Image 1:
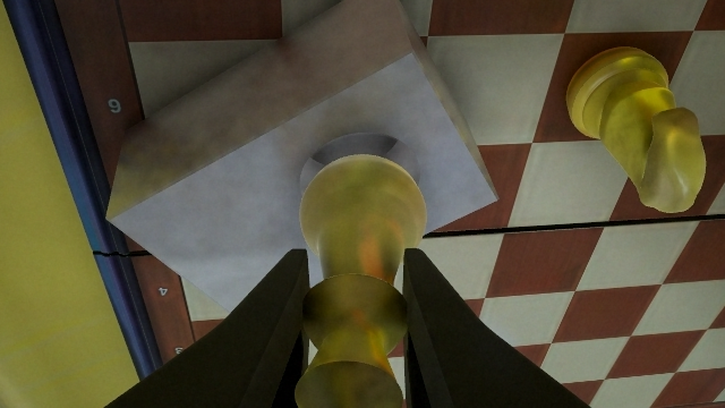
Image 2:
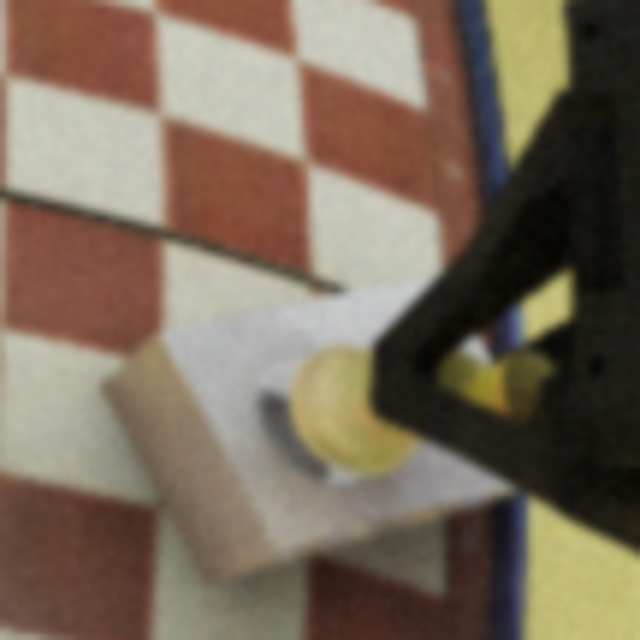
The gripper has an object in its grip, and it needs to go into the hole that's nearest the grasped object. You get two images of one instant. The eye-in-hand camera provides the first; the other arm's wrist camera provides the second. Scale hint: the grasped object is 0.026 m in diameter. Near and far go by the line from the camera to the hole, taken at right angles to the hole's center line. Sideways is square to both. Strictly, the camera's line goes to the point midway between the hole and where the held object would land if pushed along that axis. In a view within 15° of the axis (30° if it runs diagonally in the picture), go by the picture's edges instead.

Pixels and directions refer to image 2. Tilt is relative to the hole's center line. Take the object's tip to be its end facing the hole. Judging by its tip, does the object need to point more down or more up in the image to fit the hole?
down
